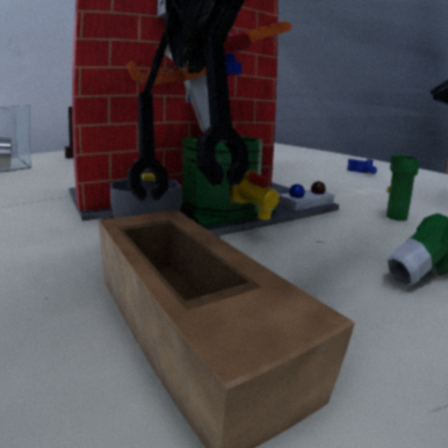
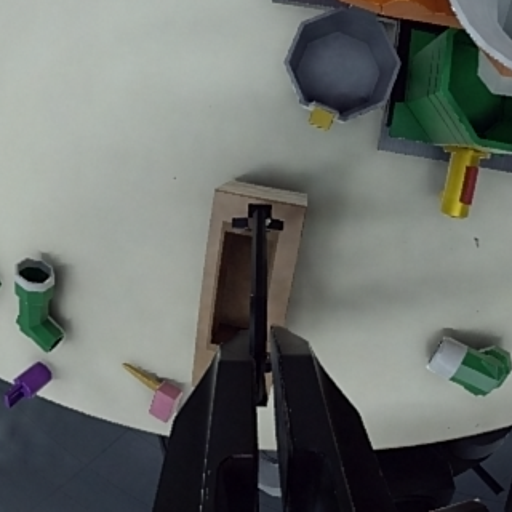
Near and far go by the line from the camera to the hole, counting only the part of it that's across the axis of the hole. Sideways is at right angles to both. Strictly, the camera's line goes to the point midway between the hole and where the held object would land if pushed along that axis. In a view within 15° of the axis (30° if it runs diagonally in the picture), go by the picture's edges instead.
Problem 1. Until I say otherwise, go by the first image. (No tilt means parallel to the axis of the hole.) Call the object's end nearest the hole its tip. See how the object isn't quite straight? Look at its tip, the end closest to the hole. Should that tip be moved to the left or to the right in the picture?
Left

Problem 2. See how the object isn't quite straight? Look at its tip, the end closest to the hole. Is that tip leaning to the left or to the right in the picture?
Right

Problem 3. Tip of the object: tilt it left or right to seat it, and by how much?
Left by 4°

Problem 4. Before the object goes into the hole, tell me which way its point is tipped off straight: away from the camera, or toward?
Toward

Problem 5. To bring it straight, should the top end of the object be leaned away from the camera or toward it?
Lean it 20 degrees toward the camera.

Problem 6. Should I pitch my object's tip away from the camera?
Yes.

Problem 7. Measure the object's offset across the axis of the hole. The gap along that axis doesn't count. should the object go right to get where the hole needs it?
no

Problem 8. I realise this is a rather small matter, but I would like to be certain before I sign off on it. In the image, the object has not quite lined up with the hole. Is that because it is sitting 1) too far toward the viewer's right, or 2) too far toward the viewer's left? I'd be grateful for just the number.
1

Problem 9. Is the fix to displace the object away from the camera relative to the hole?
No
